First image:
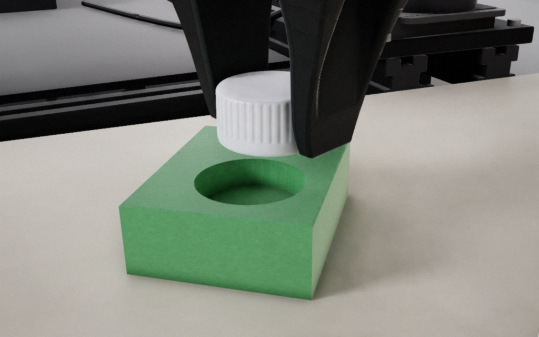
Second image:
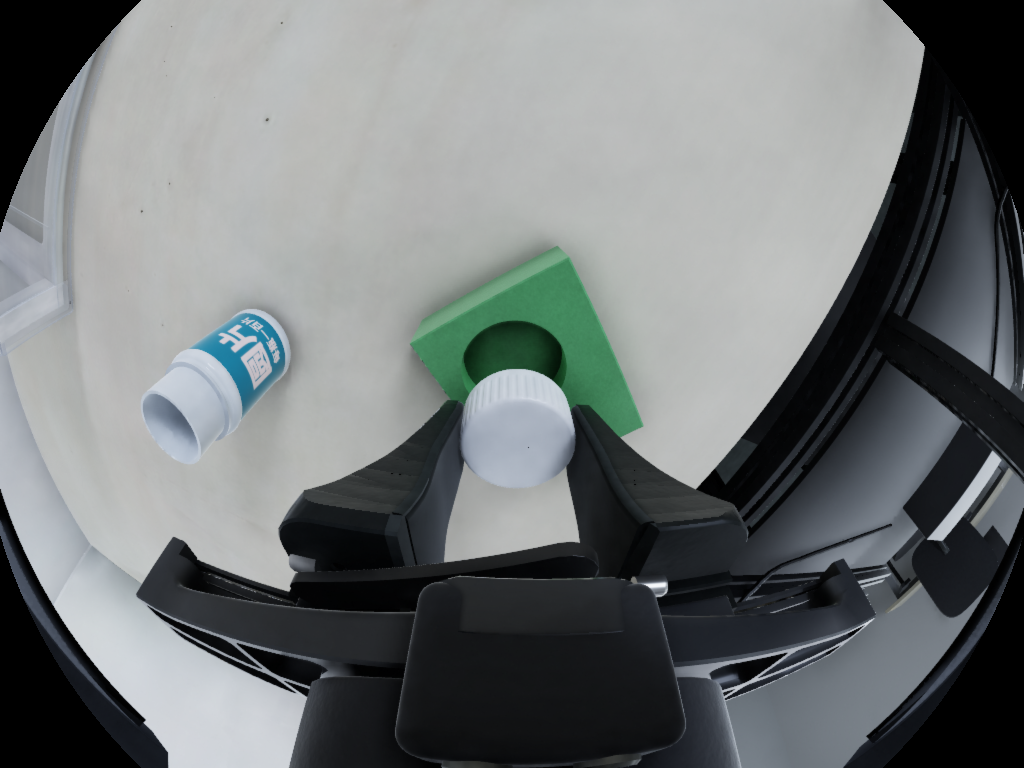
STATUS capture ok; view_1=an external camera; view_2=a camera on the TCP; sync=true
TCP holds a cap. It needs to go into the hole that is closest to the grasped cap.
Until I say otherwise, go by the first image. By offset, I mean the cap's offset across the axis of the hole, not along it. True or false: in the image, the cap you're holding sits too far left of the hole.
False
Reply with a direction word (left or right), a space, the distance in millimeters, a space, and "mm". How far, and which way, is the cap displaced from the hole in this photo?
right 7 mm
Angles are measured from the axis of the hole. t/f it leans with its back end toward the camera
true
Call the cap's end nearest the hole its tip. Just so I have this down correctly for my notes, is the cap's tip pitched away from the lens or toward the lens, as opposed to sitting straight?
Away
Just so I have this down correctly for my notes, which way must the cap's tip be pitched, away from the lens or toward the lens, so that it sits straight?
Toward
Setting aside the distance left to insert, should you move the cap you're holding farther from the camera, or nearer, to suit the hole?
Nearer
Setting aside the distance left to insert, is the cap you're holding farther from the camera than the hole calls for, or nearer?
Farther
